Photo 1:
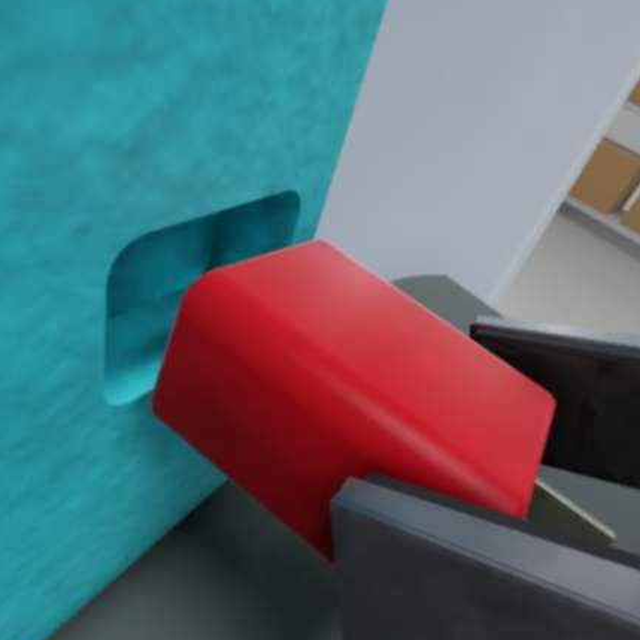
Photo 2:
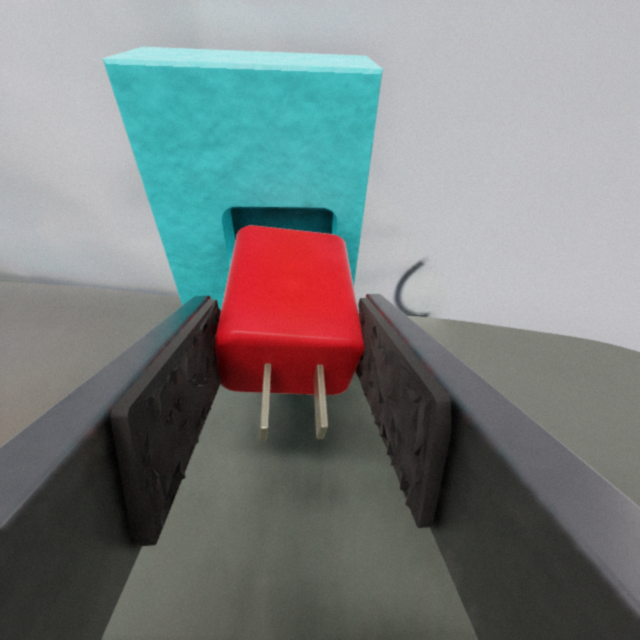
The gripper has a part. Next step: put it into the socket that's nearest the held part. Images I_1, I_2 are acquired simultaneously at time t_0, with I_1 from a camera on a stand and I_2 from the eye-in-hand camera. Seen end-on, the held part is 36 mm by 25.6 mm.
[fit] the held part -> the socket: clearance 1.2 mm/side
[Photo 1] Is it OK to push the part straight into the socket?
Not yet. Swing the part's back end 2° toward the top of the picture and 3° to the near side, pivoting on its leading end. Roll it 7° counterclockwise, as seen from its back end. Move the part 4.4 mm to the near side. Then slide it straight in.
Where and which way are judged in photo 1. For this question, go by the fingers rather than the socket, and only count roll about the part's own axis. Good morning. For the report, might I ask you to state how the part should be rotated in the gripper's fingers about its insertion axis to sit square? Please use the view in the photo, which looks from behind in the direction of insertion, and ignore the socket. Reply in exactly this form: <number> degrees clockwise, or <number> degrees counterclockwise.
7 degrees counterclockwise
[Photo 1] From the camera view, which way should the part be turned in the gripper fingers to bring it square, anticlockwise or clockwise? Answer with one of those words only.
anticlockwise
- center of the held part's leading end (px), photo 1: x=241, y=316
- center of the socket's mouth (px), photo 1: x=212, y=293
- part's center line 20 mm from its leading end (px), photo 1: x=342, y=392
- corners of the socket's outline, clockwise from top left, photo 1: x=106, y=245, x=307, y=184, x=269, y=319, x=103, y=418
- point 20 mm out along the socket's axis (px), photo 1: x=317, y=365
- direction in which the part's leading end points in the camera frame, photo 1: [-0.79, -0.59, 0.20]
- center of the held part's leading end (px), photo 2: x=290, y=259
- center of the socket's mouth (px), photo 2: x=281, y=245
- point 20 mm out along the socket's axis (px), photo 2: x=279, y=279
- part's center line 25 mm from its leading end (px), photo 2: x=289, y=310
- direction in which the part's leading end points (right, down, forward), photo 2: [-0.05, -0.73, 0.68]
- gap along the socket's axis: 4.1 mm
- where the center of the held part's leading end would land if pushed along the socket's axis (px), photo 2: x=290, y=253
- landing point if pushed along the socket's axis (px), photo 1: x=222, y=303
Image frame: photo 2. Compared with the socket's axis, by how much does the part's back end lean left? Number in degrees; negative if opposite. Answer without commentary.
-1
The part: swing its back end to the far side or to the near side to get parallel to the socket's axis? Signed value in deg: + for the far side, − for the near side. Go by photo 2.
-4
